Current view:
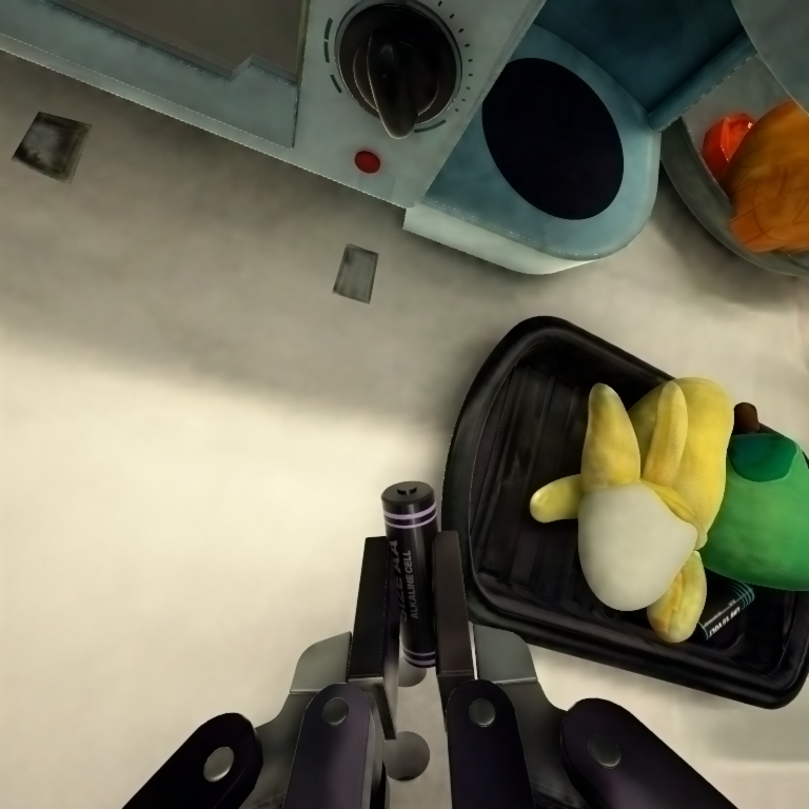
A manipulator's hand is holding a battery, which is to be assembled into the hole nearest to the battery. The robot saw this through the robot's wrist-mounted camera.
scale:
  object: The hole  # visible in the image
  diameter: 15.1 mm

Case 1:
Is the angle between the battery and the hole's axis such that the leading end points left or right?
right

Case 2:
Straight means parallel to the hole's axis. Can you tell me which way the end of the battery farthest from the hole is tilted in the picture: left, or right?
Left

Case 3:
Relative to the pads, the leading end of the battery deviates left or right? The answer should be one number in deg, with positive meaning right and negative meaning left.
0

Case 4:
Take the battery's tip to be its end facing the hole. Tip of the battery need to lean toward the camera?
Yes
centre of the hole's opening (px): [404, 754]
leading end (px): [426, 649]
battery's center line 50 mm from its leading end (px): [406, 487]
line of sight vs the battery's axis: 47°
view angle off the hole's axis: 42°
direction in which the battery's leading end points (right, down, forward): [0.12, 0.97, 0.21]
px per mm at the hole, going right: 3.4

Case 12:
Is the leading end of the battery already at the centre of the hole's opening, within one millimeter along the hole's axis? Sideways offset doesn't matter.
no
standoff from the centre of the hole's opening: 33.4 mm
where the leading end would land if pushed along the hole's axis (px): [432, 751]
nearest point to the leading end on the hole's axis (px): [397, 652]
